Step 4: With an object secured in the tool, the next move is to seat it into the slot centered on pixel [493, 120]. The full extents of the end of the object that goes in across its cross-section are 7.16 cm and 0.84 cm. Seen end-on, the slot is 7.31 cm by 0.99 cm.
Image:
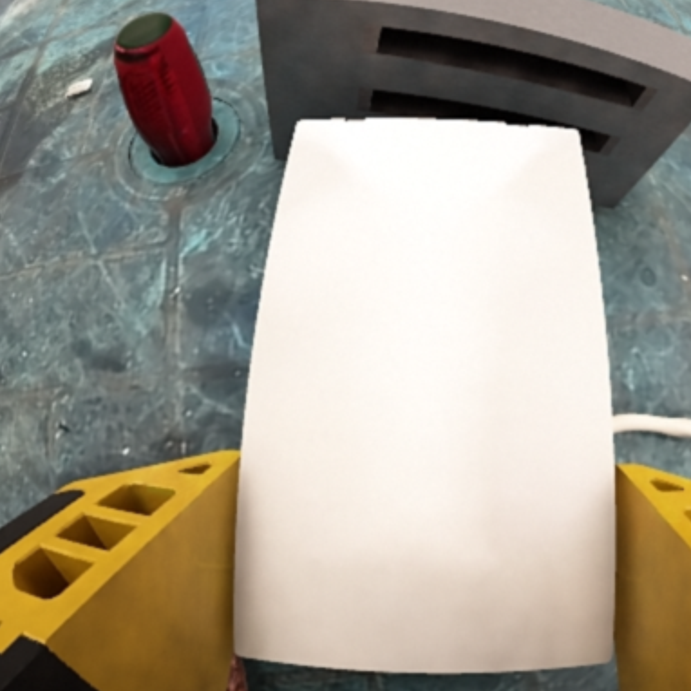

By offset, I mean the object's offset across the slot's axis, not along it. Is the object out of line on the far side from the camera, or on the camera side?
On the camera side, 14 mm.
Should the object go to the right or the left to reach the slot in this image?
The right
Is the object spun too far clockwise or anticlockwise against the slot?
anticlockwise
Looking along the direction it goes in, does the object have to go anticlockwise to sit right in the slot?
No
